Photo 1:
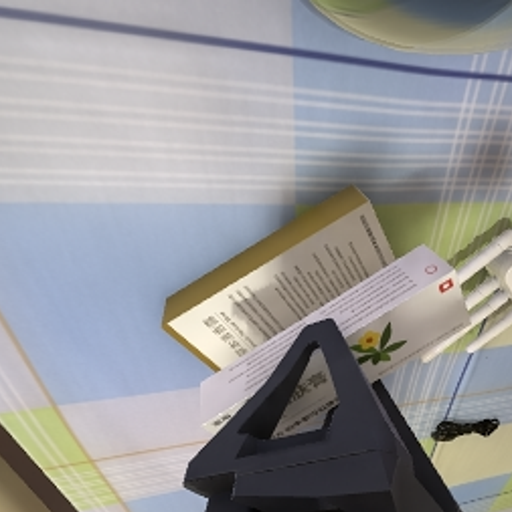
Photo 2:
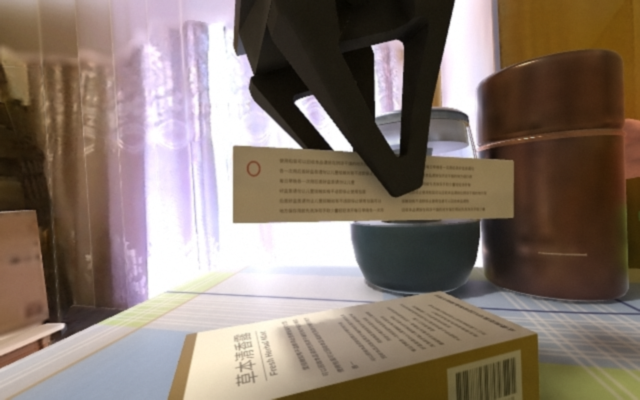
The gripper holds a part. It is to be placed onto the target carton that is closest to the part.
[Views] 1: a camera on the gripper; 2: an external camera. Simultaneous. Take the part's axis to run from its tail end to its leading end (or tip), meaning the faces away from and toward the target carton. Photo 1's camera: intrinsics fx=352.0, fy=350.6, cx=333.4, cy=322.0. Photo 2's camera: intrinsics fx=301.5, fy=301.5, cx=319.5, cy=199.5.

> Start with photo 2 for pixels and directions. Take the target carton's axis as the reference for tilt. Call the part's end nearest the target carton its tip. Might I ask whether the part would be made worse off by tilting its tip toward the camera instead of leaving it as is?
Yes
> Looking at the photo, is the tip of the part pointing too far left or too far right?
It's pointing too far left.
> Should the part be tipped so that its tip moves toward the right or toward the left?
Its tip should move toward the right.
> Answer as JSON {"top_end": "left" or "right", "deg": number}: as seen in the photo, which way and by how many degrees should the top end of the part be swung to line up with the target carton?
{"top_end": "left", "deg": 3}
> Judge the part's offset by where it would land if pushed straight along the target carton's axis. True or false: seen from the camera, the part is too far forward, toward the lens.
False
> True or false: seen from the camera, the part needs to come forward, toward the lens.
True
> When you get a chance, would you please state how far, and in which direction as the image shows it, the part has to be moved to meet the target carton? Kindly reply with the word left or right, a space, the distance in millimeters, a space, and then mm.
left 12.3 mm
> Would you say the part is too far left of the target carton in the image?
No
